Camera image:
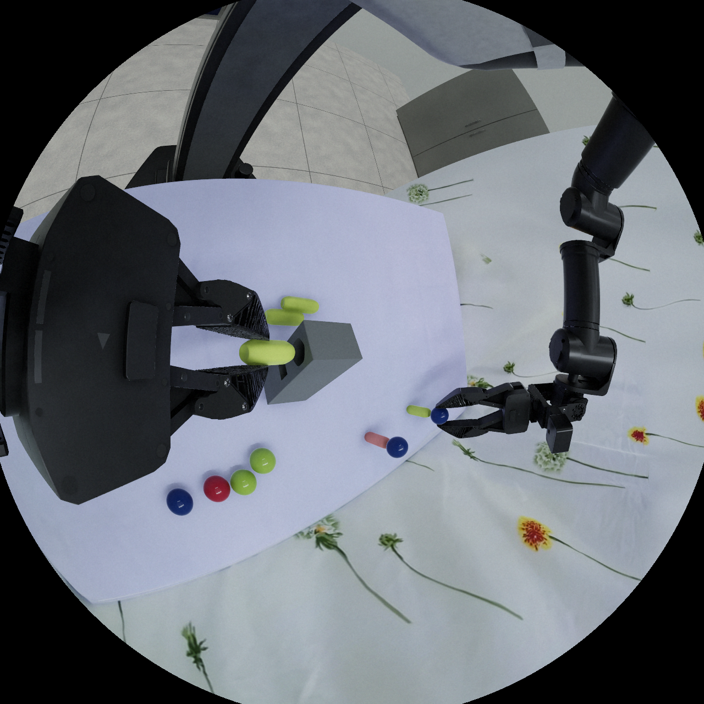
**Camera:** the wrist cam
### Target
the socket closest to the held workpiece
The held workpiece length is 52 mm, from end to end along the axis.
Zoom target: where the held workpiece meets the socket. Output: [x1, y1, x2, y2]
[210, 300, 340, 430]
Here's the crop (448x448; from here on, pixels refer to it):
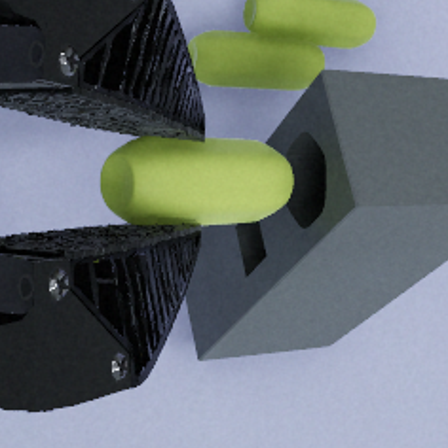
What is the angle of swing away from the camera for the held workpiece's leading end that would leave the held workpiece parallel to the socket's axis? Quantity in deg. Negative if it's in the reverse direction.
-23
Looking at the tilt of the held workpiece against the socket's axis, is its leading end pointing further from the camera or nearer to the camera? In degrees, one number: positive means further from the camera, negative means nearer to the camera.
23
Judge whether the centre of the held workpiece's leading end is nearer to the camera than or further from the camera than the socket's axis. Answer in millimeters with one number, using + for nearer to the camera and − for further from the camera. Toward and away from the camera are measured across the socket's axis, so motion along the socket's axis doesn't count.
0
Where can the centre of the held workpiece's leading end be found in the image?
(275, 180)
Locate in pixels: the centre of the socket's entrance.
(304, 180)
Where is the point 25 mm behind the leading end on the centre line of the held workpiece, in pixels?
(206, 181)
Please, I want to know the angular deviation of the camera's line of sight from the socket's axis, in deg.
63
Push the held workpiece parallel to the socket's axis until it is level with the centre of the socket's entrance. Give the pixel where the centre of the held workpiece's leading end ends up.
(304, 180)
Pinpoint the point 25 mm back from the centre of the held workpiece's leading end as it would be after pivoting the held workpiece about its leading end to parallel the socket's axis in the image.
(184, 181)
